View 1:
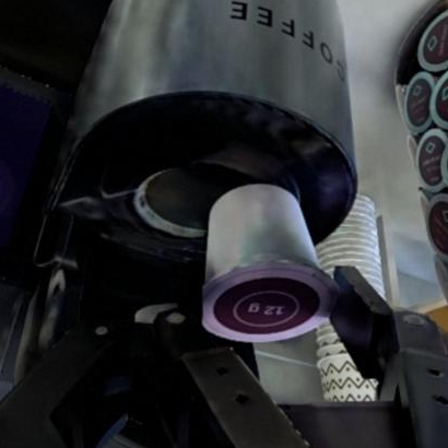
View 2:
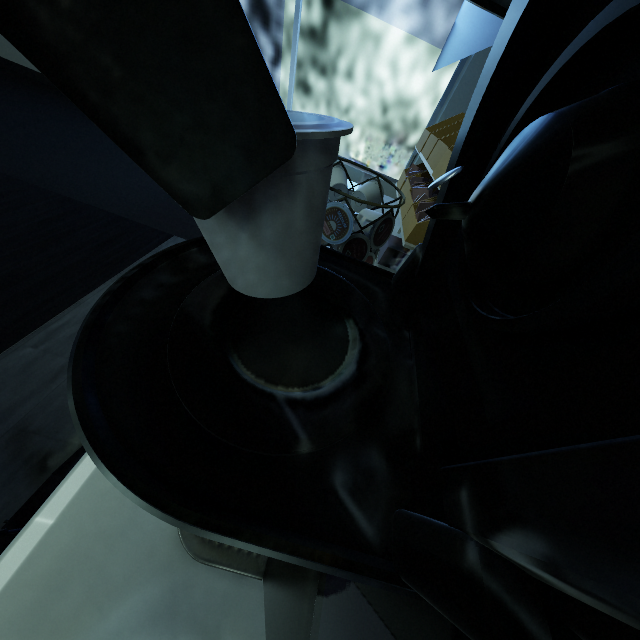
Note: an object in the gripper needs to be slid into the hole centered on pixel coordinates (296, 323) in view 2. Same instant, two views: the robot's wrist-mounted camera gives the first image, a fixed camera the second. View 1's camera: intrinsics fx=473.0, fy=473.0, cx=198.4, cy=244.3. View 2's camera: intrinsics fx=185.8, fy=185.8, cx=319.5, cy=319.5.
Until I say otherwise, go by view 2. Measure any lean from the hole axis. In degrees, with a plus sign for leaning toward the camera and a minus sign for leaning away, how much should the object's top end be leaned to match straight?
+3°
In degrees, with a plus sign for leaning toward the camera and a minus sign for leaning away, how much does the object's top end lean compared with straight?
-3°
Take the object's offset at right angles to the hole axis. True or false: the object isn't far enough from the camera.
False
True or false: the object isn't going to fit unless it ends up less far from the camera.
True
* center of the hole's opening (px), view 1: [198, 207]
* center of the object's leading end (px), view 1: [254, 215]
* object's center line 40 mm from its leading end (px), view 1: [265, 297]
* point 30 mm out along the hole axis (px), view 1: [192, 269]
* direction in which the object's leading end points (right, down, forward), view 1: [-0.02, -0.77, 0.64]
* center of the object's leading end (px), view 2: [273, 269]
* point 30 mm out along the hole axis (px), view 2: [313, 263]
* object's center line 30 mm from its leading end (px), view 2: [259, 184]
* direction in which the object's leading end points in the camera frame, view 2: [-0.06, 0.63, 0.77]
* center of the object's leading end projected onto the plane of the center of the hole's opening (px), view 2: [272, 281]
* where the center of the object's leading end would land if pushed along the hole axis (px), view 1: [254, 201]
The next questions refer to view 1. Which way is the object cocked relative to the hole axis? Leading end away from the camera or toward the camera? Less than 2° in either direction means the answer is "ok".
away
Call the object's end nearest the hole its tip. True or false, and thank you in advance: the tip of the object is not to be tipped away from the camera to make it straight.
True
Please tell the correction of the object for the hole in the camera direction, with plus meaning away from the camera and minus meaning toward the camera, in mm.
+7.2 mm
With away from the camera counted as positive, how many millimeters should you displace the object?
7.2 mm
